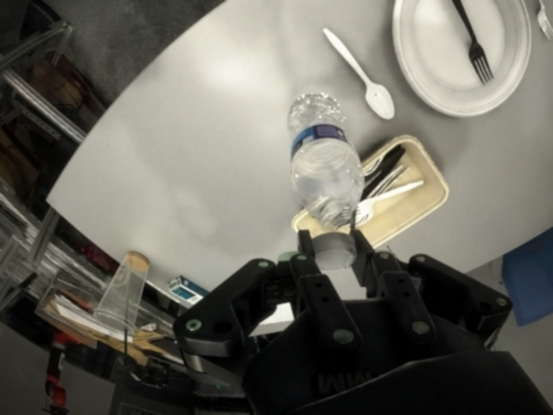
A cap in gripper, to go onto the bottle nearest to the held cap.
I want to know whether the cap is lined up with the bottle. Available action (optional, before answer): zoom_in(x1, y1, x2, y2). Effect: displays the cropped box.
zoom_in(290, 170, 400, 280)
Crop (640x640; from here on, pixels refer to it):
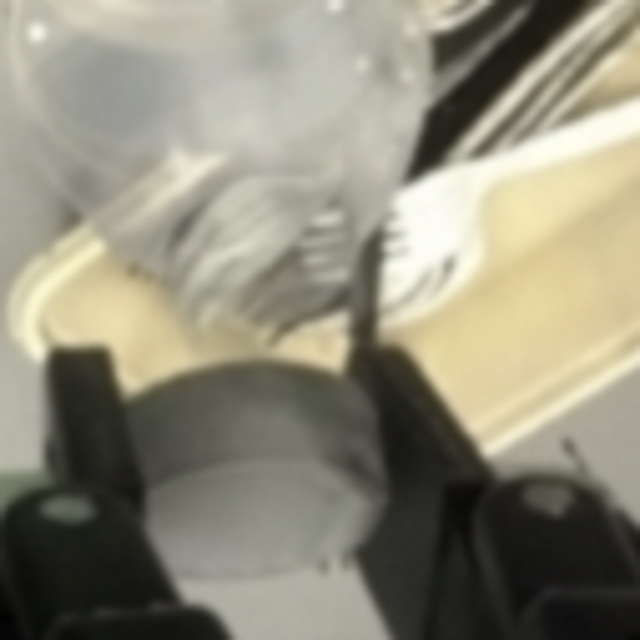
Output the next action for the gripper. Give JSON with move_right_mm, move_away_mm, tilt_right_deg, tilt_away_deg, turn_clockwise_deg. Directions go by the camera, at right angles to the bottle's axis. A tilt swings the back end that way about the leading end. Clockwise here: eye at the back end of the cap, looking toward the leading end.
{"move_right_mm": 5.9, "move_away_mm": 6.4, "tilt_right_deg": 2, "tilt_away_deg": -11, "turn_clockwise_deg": 0}
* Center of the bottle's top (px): (271,308)
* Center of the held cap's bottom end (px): (238,427)
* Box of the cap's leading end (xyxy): [99, 355, 373, 489]
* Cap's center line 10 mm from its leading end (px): (247,511)
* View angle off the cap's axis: 62°
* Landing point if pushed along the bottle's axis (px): (215,279)
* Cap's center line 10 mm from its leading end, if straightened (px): (248,501)
